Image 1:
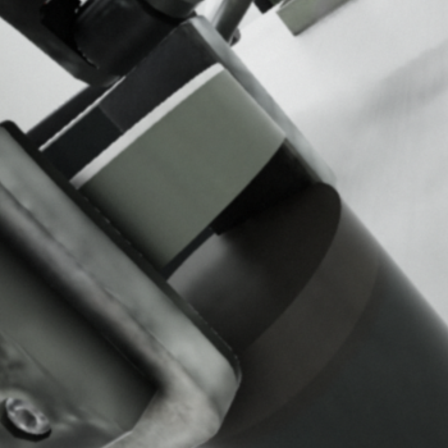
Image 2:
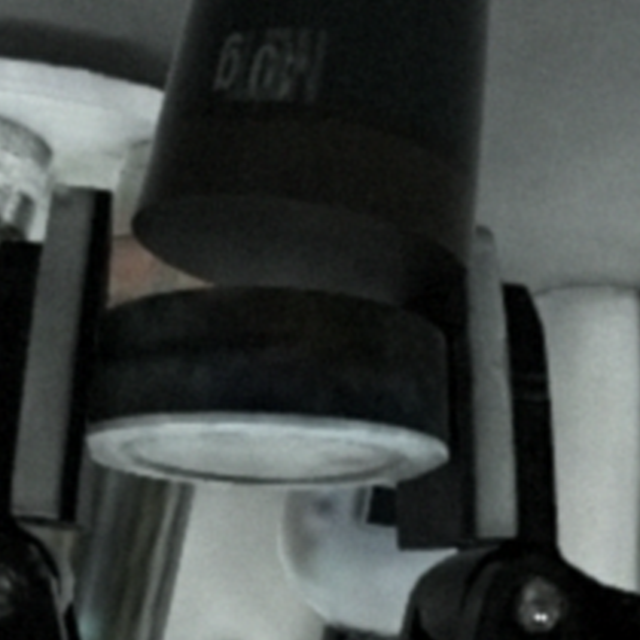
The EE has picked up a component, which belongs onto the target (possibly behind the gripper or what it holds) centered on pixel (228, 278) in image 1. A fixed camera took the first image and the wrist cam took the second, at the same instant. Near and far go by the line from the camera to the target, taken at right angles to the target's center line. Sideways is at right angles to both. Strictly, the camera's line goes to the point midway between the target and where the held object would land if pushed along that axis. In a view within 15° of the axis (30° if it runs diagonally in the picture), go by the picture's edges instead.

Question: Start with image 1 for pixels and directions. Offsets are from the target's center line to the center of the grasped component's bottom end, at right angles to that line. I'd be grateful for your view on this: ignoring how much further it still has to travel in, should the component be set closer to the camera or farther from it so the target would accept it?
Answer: farther
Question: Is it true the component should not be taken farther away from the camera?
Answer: No
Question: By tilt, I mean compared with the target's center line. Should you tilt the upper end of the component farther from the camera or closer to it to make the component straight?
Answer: closer
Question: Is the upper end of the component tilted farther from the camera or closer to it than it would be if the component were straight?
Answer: farther
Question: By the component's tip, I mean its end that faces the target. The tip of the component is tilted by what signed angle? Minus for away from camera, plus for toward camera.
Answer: +10°
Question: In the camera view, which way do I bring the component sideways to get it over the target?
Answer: To the right
